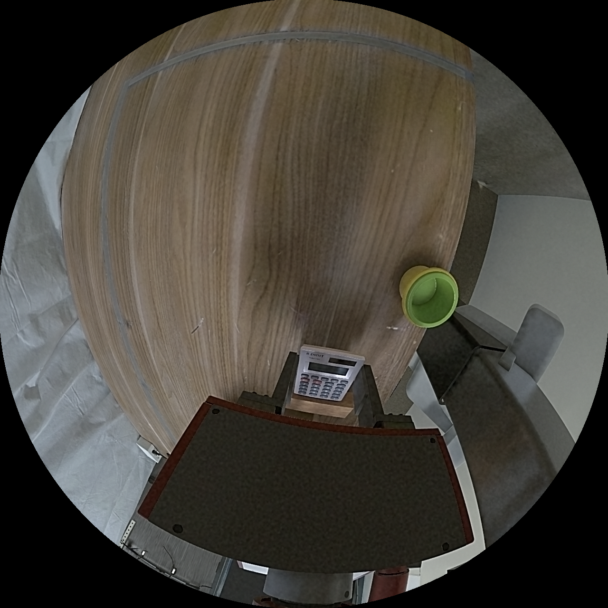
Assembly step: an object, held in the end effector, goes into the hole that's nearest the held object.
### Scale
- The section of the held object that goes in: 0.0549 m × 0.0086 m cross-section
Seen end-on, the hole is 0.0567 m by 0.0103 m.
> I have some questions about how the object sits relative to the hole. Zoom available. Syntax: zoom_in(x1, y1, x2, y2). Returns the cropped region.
zoom_in(260, 330, 360, 430)
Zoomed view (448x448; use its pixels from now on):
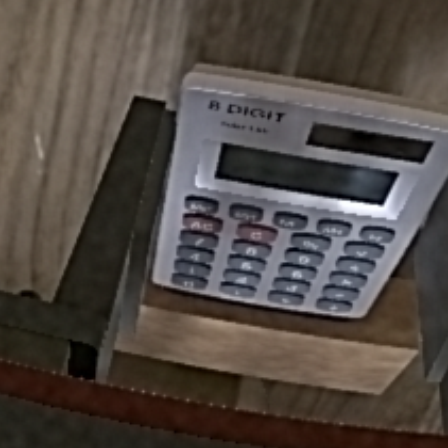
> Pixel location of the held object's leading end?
(258, 294)
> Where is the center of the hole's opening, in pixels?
(259, 291)
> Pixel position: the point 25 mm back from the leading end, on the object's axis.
(275, 250)
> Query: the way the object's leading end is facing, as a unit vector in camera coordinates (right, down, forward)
[-0.10, 0.75, 0.65]
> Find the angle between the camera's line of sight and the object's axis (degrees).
26.2°
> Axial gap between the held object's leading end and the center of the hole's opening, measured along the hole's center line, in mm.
8 mm
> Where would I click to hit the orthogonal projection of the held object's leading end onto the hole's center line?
(263, 280)
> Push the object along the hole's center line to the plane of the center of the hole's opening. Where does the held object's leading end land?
(254, 305)
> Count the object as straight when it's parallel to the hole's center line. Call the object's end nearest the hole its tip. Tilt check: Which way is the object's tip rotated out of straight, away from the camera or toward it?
The tip is rotated 4.0° toward the camera.
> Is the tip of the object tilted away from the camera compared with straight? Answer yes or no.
no
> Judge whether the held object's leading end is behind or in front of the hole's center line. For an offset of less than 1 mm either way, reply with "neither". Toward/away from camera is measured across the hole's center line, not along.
In front
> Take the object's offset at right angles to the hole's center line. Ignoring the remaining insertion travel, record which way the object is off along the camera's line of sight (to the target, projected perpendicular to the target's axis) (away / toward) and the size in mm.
Toward, 4 mm
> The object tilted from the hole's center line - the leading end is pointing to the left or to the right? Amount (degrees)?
Left, 0.8°
